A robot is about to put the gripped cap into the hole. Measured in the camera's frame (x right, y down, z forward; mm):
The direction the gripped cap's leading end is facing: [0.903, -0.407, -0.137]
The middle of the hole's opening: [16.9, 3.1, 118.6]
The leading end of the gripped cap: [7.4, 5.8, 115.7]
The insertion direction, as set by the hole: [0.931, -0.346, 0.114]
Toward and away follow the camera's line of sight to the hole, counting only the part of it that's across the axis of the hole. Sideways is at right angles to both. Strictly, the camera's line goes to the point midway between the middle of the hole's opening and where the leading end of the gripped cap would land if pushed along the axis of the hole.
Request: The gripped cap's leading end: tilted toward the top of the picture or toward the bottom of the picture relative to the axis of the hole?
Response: Up
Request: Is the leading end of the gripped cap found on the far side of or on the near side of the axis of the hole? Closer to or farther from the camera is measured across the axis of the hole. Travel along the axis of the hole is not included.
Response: Near side
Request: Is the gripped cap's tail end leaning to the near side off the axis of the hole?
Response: No
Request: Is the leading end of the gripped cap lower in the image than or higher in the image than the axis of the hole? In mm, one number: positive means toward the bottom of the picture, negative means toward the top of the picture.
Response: -0.6
